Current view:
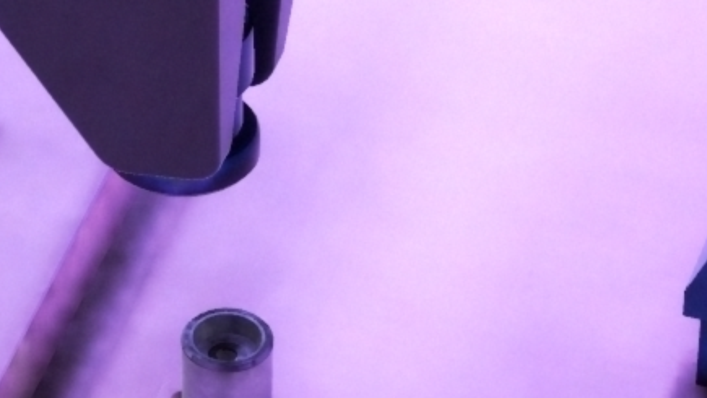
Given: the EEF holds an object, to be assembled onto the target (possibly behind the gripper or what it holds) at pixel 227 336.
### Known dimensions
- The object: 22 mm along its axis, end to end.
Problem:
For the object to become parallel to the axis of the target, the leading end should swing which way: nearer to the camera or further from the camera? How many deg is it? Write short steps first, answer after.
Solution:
If it were straight, the object would be seen about 50° from end-on
It's seen about 55° from end-on
Its top leans 55 - 50 = 5° further from the camera, so its leading end points nearer to the camera
So: 5° further
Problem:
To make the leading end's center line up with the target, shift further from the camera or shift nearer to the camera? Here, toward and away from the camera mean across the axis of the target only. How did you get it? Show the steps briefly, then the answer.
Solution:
Leading end at (183, 155), target at (227, 336)
Gap along the axis ≈ 16.1 mm
Pushed straight on, it lands at (183, 289)
Its miss has a component of 46.8 px further from the camera
Scale that way ≈ 7.36 px/mm
Offset = 46.8 / 7.36 = 6.4 mm
So: Nearer
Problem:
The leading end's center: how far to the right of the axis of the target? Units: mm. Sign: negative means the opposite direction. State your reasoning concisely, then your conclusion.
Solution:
Leading end at (183, 155), target at (227, 336)
Gap along the axis ≈ 16.1 mm
Pushed straight on, it lands at (183, 289)
Its miss has a component of 44.2 px to the left
Scale that way ≈ 11.01 px/mm
Offset = 44.2 / 11.01 = 4.0 mm
So: -4.0
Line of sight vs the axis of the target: 48°
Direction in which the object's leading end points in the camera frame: [0.03, 0.84, 0.55]
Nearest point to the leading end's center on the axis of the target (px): (228, 201)
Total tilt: 6°
